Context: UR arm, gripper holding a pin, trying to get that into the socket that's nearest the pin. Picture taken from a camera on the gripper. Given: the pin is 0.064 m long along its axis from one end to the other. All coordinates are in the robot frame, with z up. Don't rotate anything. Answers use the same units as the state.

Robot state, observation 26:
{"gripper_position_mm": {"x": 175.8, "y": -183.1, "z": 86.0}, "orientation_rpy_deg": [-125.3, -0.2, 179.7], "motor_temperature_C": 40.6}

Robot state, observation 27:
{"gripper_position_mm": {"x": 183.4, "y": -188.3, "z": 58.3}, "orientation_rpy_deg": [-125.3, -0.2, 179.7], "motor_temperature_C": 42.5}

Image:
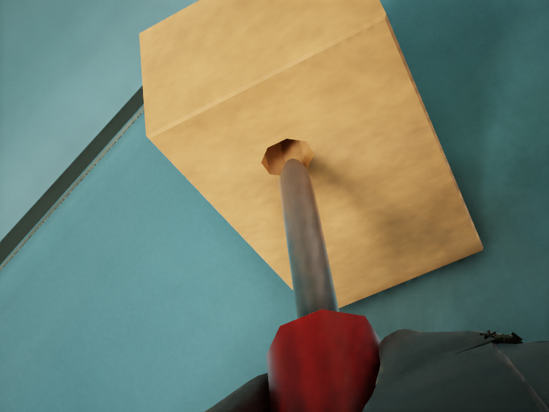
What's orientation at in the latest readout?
[-125.3, -0.2, 179.7]
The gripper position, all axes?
{"x": 183.4, "y": -188.3, "z": 58.3}
